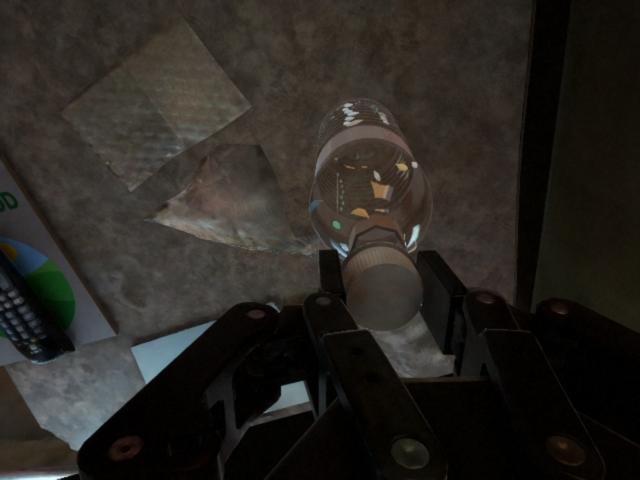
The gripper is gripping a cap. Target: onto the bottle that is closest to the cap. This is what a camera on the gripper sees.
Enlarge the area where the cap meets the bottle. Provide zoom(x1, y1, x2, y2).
zoom(310, 200, 450, 340)
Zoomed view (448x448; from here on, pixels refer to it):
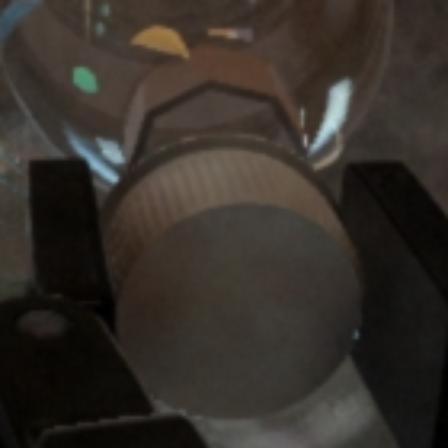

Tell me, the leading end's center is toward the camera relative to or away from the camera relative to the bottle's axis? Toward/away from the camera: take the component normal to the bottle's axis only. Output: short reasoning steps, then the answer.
Leading end at [215, 251], bottle at [217, 161]
Gap along the axis ≈ 25.1 mm
Pushed straight on, it lands at [200, 151]
Its miss has a component of 12.9 px toward the camera
Scale that way ≈ 6.49 px/mm
Offset = 12.9 / 6.49 = 2.0 mm
=> Toward

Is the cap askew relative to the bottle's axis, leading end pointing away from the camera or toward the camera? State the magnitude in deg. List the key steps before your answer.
Leading end at [215, 251]
10 mm back along its center line: [230, 291]
If it were straight, that would be at [223, 299]
The difference has a component of 7.2 px toward the camera
At about 7.38 px/mm, that's 7.2 / 7.38 = 1.0 mm
Its rear end leans asin(1.0 / 10) = 6° that way, so its leading end points away from the camera
=> 6° away

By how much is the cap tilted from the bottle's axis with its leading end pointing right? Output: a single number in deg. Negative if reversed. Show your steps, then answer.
Leading end at [215, 251]
10 mm back along its center line: [230, 291]
If it were straight, that would be at [223, 299]
The difference has a component of 8.7 px right
At about 8.96 px/mm, that's 8.7 / 8.96 = 1.0 mm
Its rear end leans asin(1.0 / 10) = 6° that way, so its leading end points left
=> -6

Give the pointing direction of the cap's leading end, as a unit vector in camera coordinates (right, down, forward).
[-0.04, -0.36, 0.93]
